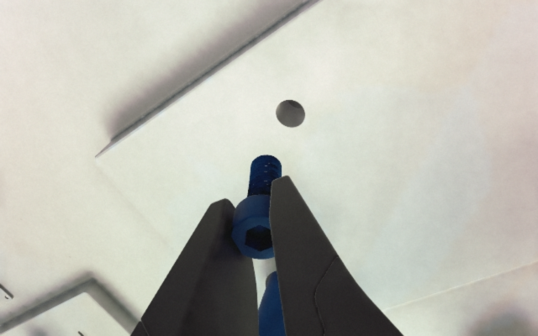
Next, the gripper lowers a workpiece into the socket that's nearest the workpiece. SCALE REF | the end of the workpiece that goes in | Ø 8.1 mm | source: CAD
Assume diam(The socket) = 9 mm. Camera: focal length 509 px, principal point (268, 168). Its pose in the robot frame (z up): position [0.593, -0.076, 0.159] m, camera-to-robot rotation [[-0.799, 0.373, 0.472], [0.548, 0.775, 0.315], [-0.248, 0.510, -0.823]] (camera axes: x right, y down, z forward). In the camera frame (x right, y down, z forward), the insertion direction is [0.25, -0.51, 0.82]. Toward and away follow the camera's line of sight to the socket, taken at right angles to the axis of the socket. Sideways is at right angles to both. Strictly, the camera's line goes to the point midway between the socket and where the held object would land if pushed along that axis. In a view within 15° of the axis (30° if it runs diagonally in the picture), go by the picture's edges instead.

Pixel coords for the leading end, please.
(266, 166)
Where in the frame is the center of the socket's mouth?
(290, 113)
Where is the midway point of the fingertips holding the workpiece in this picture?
(256, 205)
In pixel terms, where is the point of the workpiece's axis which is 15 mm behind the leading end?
(263, 201)
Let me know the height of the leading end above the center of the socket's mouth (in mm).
29
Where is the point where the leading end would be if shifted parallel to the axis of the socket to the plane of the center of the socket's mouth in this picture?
(290, 118)
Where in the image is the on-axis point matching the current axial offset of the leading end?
(266, 161)
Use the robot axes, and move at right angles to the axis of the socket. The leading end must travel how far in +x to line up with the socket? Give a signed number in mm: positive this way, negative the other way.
-1
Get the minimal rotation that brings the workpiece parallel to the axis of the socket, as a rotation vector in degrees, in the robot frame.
[8, 9, 0]
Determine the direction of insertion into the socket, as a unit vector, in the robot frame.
[0.00, 0.00, -1.00]
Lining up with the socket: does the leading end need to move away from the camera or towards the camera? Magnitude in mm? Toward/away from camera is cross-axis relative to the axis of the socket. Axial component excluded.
1 mm towards
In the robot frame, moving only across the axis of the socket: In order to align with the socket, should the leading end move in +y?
No
